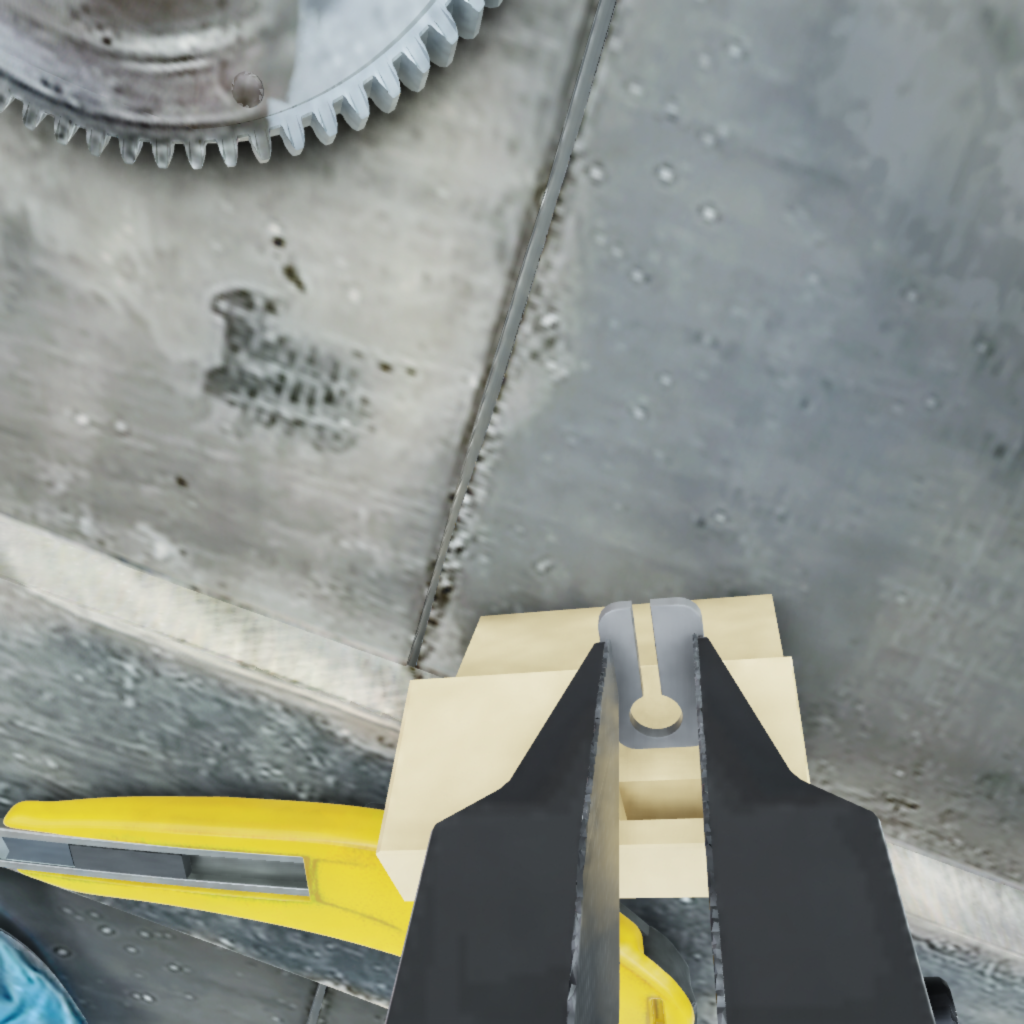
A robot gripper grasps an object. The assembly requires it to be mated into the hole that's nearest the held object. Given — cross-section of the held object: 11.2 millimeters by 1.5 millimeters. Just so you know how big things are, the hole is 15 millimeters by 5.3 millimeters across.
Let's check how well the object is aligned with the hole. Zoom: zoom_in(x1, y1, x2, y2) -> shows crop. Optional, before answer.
zoom_in(530, 590, 830, 890)
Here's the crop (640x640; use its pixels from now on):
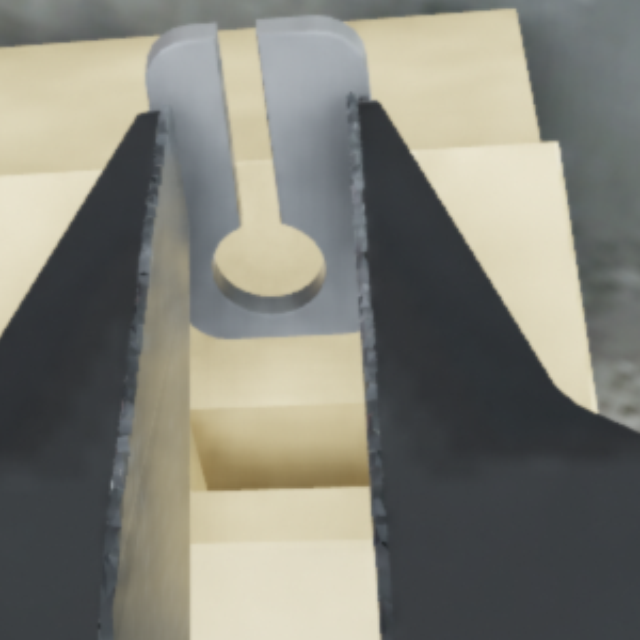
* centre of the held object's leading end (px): (289,330)
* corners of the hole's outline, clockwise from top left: (186,409), (446,399), (454,484), (185,492)
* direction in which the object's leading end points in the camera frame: [0.17, 0.90, 0.41]
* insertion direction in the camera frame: [0.21, 0.72, 0.66]
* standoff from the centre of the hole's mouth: 11 mm
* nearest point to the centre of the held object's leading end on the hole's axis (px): (295,335)
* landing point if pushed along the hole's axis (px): (310,440)

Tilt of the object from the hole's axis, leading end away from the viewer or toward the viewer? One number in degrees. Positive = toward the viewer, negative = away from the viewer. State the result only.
18

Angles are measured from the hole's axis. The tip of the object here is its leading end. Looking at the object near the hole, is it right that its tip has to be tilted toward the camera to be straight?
No
